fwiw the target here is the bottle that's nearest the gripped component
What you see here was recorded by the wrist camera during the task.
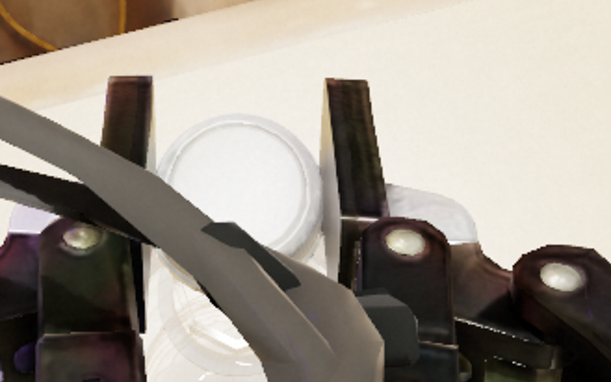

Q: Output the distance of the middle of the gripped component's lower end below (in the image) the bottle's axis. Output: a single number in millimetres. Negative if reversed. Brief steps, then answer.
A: Lower end at (235, 208), bottle at (239, 278)
Gap along the axis ≈ 31.1 mm
Pushed straight on, it lands at (236, 257)
Its miss has a component of 21.6 px up in the image
Scale that way ≈ 5.36 px/mm
Offset = 21.6 / 5.36 = 4.0 mm
Answer: -4.0

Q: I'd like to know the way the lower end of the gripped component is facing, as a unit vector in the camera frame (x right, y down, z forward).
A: [0.03, 0.45, 0.89]

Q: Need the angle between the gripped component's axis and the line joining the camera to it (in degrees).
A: 15°

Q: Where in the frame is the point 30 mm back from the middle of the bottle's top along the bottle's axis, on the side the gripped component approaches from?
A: (239, 234)

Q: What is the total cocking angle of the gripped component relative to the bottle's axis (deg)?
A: 2°
